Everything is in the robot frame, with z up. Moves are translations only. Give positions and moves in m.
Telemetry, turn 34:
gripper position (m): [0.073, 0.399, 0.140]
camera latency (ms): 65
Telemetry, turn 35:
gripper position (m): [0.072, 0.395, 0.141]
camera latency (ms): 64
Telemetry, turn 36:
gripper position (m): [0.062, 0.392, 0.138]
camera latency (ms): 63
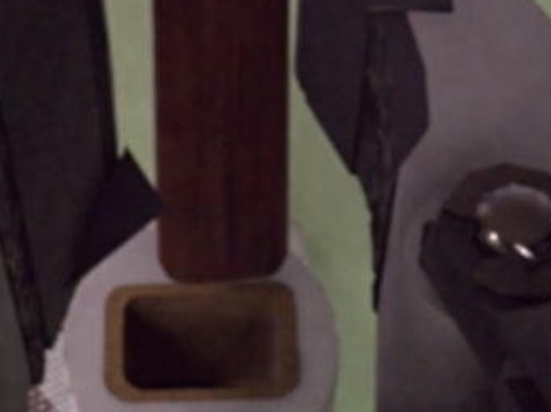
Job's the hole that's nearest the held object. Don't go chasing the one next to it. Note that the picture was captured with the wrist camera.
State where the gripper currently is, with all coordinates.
[0.062, 0.392, 0.138]
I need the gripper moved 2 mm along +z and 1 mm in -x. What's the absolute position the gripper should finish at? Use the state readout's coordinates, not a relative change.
[0.061, 0.392, 0.140]
